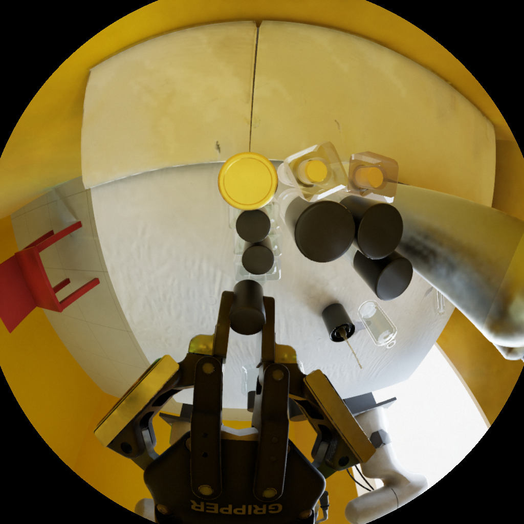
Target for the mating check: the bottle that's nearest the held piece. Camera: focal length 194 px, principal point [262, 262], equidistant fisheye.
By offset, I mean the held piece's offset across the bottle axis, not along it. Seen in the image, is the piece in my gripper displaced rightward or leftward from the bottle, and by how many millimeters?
Leftward, 6 mm
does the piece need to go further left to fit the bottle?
no
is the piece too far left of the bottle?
yes
